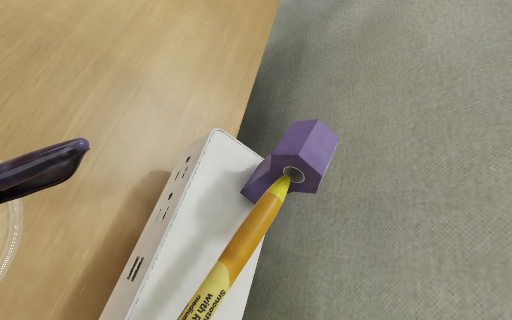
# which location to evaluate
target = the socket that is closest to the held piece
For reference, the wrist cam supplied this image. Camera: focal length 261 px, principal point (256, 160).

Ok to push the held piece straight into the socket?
No. Tilt the held piece's back end 3° right and 4° closer to the camera, pivoting on its leading end. Move the held piece 2.4 mm right and 3.6 mm closer to the camera. Then slide it straight in.
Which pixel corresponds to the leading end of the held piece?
(287, 177)
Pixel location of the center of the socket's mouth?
(293, 174)
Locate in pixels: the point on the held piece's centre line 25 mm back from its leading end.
(264, 212)
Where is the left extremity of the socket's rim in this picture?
(284, 169)
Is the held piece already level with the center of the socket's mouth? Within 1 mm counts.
yes
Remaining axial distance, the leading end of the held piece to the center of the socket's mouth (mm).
0.9 mm
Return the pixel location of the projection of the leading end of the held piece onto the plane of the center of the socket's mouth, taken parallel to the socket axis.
(287, 176)
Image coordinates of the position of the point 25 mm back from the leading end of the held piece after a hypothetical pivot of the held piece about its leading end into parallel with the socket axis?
(267, 212)
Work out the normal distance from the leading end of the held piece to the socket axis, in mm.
4.4
